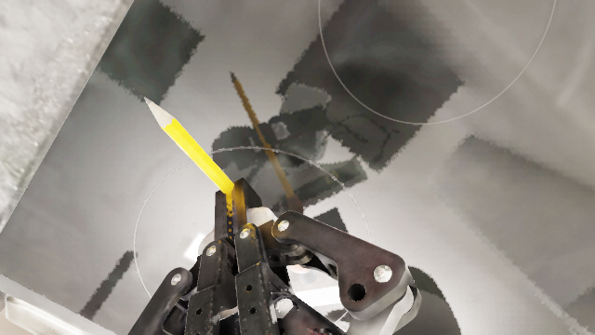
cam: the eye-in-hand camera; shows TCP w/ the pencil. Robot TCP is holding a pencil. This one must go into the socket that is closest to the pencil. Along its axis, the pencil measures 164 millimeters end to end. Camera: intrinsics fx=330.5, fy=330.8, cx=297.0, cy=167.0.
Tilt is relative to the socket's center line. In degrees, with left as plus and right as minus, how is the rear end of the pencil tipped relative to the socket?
+3°

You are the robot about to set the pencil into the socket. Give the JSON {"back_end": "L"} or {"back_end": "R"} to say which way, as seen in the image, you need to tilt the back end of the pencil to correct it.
{"back_end": "R"}

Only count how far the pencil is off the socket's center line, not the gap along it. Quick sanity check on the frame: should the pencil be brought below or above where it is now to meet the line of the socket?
Below

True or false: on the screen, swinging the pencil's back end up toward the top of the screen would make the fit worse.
True

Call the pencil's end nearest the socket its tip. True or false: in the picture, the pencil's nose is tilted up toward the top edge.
False

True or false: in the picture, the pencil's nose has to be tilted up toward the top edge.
True
